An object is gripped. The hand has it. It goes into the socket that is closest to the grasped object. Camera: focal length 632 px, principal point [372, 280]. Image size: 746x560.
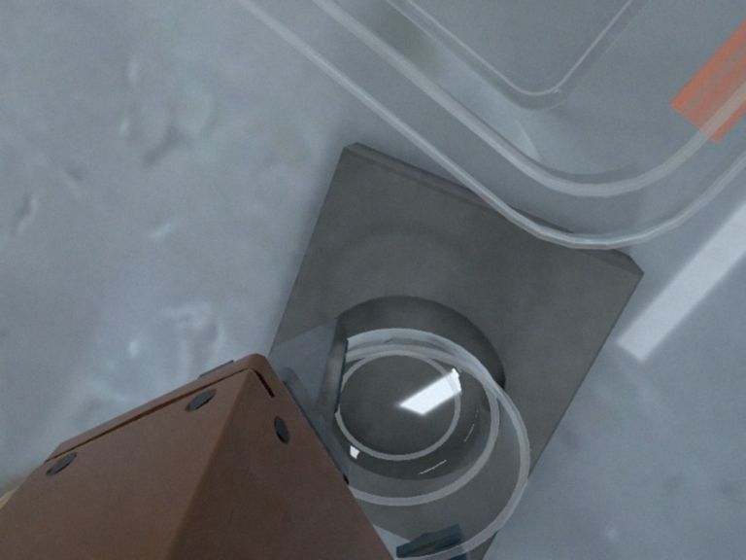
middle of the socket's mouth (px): [403, 391]
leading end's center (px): [397, 404]
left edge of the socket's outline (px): [307, 363]
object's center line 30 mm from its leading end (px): [396, 454]
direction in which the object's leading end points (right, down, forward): [0.04, -0.35, 0.94]
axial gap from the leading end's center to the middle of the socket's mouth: 9.5 mm
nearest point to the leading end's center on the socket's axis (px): [400, 403]
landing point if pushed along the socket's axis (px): [400, 392]
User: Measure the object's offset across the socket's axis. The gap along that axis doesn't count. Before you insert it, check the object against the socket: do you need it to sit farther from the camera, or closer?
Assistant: Closer
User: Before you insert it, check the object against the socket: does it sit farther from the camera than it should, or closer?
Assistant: Farther
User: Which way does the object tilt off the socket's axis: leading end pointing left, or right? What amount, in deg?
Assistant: left, 8.2 degrees
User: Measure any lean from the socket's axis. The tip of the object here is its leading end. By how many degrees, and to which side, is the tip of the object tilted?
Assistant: 8.2° to the left
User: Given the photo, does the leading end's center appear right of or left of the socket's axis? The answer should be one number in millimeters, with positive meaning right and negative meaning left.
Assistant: -1.2
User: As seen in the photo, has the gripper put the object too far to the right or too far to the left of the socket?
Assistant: It has put it too far to the left.
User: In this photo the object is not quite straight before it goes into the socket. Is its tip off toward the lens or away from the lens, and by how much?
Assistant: Toward the lens, 1.9°
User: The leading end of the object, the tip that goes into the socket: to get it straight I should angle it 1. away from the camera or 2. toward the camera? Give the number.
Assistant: 1
